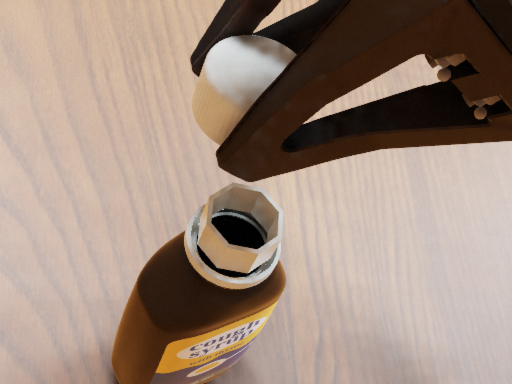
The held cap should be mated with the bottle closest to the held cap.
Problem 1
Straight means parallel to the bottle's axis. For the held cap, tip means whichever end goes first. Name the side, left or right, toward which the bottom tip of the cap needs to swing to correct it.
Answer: left

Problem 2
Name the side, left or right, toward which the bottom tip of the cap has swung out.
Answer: right

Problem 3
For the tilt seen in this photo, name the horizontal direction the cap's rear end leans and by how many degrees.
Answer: Left, 2°

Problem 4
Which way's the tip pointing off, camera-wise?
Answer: Toward the camera.

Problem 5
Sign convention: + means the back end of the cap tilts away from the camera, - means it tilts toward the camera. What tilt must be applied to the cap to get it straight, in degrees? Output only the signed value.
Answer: -3

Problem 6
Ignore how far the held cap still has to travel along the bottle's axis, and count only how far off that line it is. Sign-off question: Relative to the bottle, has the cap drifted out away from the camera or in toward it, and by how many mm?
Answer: Out away from the camera, 9.5 mm

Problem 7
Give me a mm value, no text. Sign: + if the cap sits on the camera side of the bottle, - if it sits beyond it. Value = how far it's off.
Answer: -9.5

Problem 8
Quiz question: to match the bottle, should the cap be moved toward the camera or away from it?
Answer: Toward it

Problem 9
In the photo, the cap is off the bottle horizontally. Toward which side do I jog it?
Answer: The right side

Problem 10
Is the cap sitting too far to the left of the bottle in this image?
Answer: Yes

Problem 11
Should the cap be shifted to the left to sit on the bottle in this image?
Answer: No
